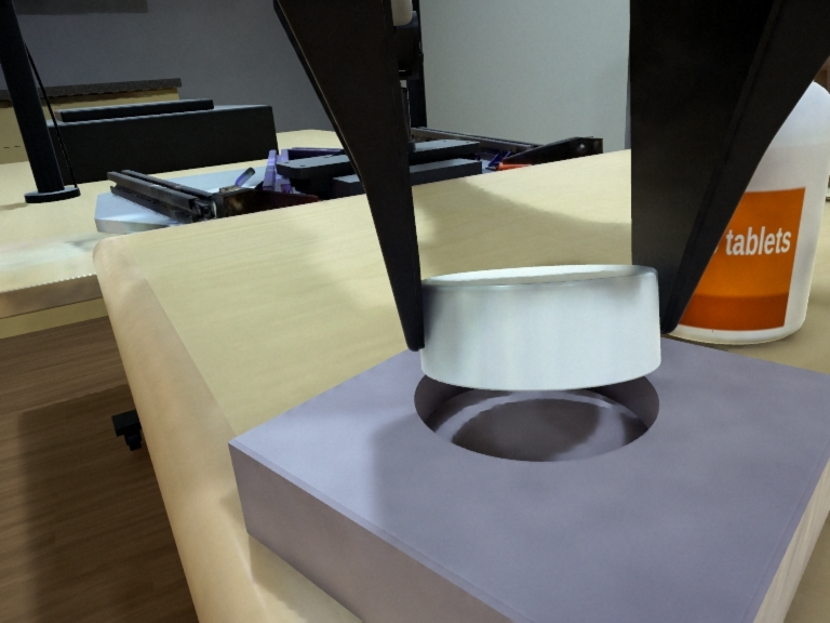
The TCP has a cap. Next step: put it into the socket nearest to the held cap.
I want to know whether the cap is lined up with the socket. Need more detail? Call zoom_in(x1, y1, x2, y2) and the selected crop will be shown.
zoom_in(310, 163, 770, 623)
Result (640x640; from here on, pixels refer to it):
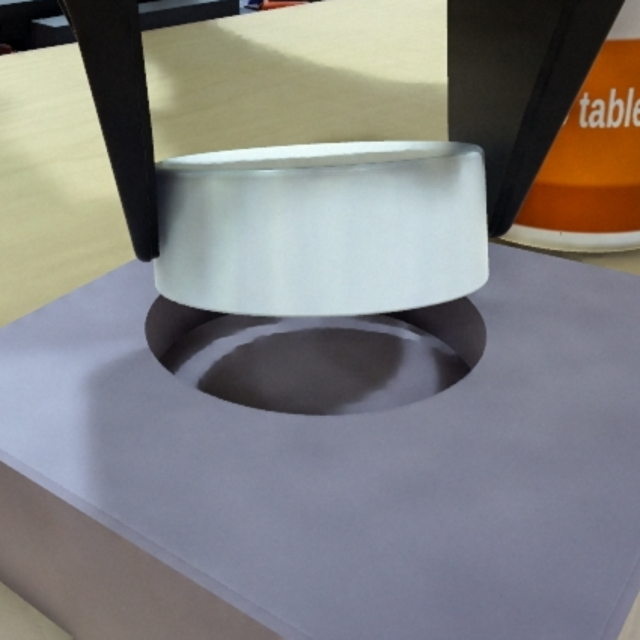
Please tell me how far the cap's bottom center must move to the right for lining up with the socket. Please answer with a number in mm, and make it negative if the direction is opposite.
-1
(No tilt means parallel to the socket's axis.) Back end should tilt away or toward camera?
toward
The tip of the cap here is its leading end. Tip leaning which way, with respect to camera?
Toward the camera.
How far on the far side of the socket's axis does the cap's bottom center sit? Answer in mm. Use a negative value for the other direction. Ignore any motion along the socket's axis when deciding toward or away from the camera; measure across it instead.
0
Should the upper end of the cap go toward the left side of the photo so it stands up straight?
No
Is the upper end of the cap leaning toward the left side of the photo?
Yes
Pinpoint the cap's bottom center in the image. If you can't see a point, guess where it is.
(315, 276)
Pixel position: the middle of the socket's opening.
(309, 317)
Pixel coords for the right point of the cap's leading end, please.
(485, 271)
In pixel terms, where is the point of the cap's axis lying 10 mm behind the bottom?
(312, 204)
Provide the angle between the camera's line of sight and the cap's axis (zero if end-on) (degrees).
78
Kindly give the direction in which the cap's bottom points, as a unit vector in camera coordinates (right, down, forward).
[0.07, 0.99, 0.12]
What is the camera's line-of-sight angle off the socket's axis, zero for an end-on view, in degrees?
61
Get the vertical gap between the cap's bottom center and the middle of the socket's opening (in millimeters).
7
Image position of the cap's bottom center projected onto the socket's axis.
(309, 276)
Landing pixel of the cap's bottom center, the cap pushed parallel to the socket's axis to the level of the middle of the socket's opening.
(315, 318)
